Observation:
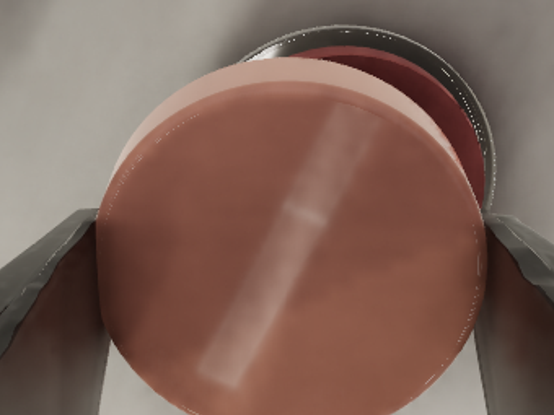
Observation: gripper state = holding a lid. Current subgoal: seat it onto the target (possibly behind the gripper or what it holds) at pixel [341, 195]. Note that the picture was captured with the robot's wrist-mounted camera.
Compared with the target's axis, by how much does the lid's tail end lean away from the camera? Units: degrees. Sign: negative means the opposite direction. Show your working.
If it were straight, the lid would be seen about 25° from end-on
It's seen about 24° from end-on
Its tail end leans 25 - 24 = 1° closer to the camera, so its leading end points farther from the camera
Final answer: -1
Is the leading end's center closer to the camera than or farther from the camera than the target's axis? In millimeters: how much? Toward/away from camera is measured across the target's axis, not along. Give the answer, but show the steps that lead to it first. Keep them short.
Leading end at x=286, y=237, target at x=341, y=195
Gap along the axis ≈ 17.4 mm
Pushed straight on, it lands at x=278, y=195
Its miss has a component of 16.6 px closer to the camera
Scale that way ≈ 5.51 px/mm
Offset = 16.6 / 5.51 = 3.0 mm
Final answer: closer, 3.0 mm
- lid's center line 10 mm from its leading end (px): x=286, y=265
